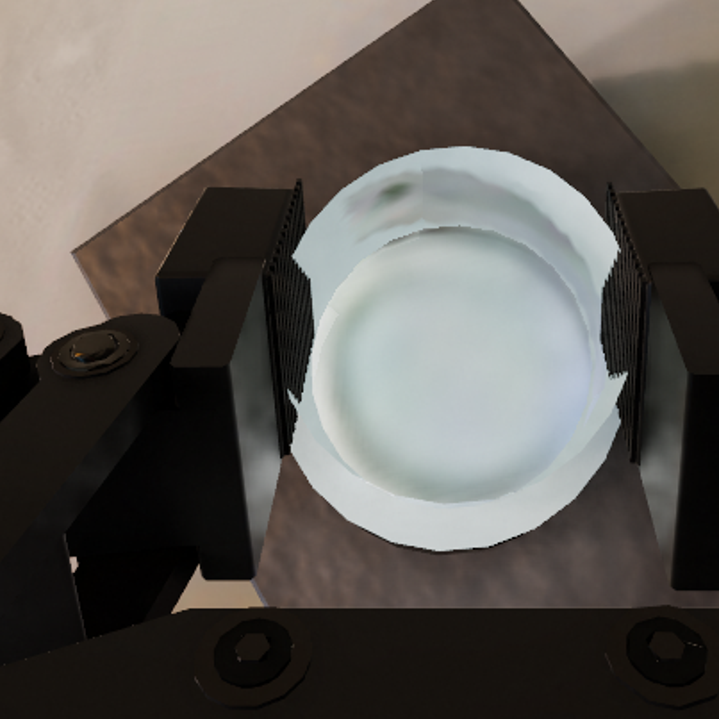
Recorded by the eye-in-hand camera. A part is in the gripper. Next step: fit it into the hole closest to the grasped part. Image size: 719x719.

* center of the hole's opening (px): [448, 387]
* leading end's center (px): [448, 385]
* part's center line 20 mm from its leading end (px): [448, 363]
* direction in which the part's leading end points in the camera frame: [0.04, 0.34, 0.94]
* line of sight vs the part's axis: 6°
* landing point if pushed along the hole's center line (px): [451, 387]

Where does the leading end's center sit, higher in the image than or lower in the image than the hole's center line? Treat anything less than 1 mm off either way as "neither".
neither

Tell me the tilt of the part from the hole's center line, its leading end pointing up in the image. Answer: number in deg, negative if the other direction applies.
1

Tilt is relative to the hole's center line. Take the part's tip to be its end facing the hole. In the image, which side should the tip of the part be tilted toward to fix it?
Right

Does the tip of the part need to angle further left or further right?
Further right
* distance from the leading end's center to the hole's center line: 0.3 mm
